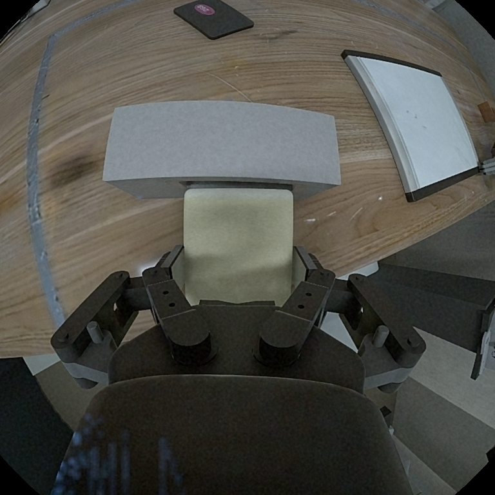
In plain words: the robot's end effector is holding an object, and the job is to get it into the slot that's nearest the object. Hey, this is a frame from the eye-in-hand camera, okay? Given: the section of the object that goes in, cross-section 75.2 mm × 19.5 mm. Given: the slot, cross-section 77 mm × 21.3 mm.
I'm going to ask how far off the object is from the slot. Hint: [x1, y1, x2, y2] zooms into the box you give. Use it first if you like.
[130, 150, 320, 340]
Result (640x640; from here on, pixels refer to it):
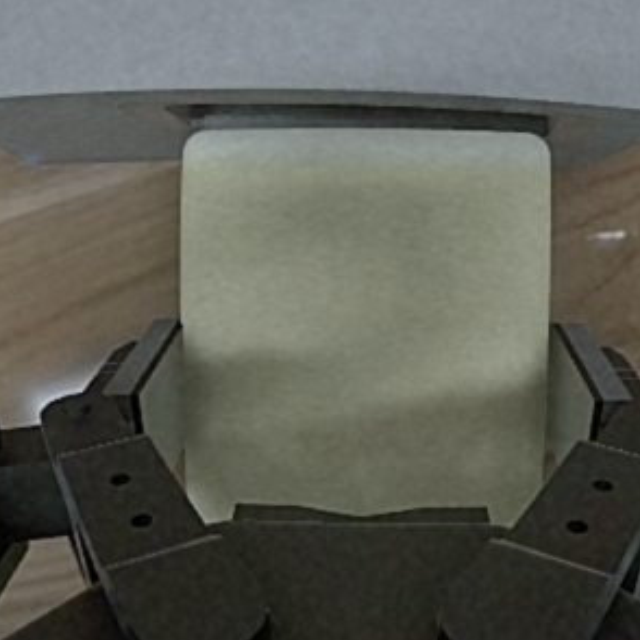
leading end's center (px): (373,132)
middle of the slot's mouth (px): (370,119)
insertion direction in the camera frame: [0.00, -1.00, -0.04]

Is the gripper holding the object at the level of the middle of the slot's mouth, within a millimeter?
yes
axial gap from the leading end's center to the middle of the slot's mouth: 1 mm
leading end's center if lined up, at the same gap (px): (370,123)
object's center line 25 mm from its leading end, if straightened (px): (373,255)
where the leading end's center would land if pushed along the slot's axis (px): (373,128)

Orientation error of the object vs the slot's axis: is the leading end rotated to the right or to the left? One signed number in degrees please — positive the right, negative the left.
+1

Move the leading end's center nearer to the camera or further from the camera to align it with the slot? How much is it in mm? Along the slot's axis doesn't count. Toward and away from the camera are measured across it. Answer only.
nearer, 8 mm

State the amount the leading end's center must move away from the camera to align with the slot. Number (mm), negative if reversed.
-8

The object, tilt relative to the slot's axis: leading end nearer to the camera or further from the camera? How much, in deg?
nearer, 1°

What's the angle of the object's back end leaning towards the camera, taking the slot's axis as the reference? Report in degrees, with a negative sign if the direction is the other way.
-1

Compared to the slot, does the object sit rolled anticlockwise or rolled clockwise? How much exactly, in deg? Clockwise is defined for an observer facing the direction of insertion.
anticlockwise, 7°
